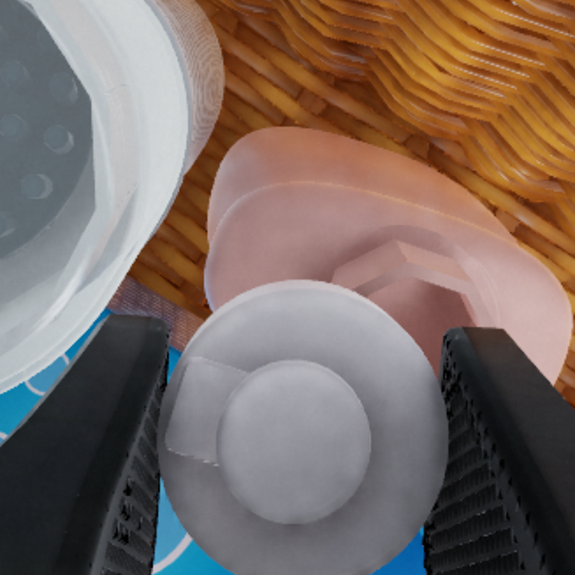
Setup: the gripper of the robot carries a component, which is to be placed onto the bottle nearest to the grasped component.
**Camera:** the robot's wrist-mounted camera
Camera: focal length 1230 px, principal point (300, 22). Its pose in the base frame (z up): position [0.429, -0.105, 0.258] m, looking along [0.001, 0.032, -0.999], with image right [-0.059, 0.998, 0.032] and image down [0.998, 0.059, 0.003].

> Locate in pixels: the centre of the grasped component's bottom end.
(299, 411)
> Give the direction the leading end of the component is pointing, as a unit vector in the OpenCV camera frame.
[-0.03, 0.14, 0.99]
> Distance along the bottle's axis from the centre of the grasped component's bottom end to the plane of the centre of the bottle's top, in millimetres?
13.9 mm
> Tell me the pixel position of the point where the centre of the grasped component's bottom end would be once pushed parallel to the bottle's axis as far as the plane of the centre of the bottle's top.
(295, 370)
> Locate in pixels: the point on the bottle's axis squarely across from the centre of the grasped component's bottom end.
(431, 394)
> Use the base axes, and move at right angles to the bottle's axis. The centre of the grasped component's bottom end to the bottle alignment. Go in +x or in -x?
-x
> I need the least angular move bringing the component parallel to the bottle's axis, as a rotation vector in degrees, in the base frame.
[-1, 8, 0]
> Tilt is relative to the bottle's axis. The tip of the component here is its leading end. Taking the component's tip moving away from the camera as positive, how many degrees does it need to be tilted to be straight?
-8°
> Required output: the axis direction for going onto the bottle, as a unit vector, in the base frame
[0.00, 0.00, -1.00]
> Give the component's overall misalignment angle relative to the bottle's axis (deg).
8
